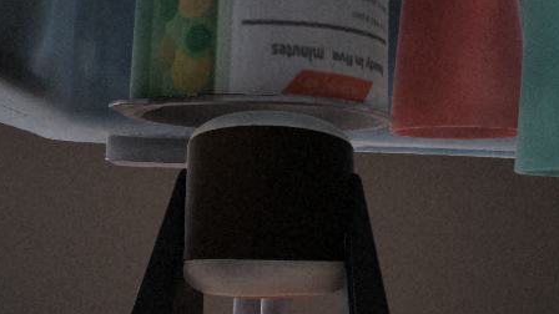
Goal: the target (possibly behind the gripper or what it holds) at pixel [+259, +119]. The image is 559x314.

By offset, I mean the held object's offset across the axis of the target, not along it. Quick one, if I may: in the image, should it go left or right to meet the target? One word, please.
left
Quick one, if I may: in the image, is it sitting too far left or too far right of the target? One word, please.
right
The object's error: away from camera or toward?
Toward the camera.
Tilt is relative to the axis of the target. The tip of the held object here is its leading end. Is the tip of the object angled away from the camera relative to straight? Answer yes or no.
yes
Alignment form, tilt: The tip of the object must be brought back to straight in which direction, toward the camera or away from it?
The tip must be brought back 10° toward the camera.
